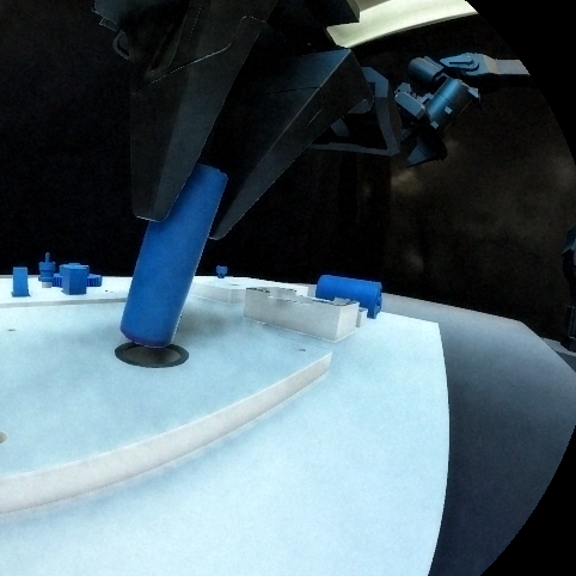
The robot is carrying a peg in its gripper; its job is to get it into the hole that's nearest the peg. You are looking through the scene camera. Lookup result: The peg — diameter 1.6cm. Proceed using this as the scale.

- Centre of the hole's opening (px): (152, 352)
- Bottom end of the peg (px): (145, 334)
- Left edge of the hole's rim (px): (123, 351)
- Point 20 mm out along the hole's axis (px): (155, 284)
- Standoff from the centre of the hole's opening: 5 mm
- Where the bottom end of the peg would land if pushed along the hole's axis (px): (145, 350)
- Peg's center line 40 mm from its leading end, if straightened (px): (155, 195)
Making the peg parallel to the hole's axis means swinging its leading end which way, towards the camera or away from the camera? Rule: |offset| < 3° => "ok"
Towards
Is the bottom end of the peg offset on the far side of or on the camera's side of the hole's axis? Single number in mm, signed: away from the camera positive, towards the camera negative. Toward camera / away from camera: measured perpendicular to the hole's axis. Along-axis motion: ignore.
2
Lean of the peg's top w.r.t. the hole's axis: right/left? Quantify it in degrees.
Right, 12.8°
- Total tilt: 15.6°
